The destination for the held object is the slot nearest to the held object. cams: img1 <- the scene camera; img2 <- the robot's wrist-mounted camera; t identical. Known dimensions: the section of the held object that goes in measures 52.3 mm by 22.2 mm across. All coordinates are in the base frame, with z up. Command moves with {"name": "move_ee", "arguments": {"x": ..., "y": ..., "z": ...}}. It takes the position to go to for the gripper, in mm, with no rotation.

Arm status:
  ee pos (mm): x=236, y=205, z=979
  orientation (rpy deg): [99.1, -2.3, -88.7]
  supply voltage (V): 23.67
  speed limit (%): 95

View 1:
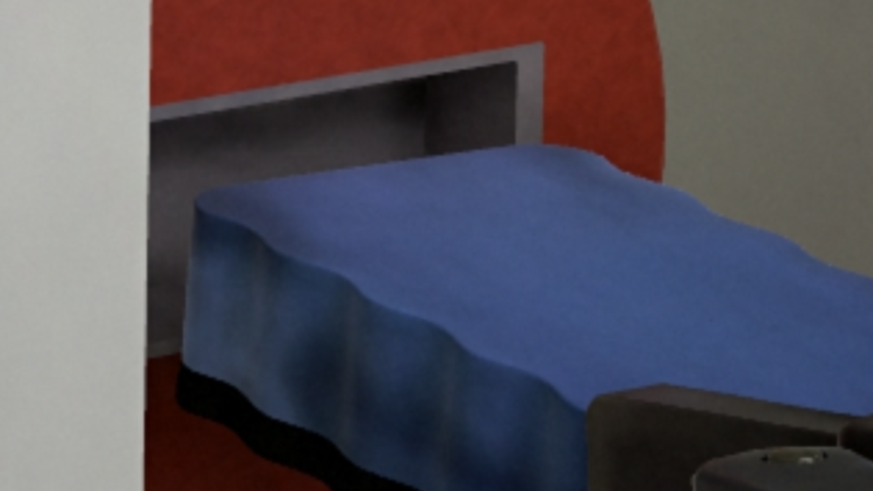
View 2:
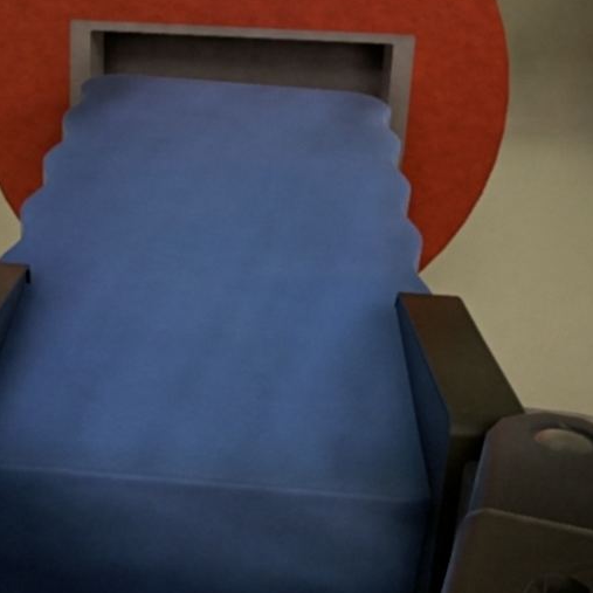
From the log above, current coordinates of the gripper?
x=236, y=205, z=979
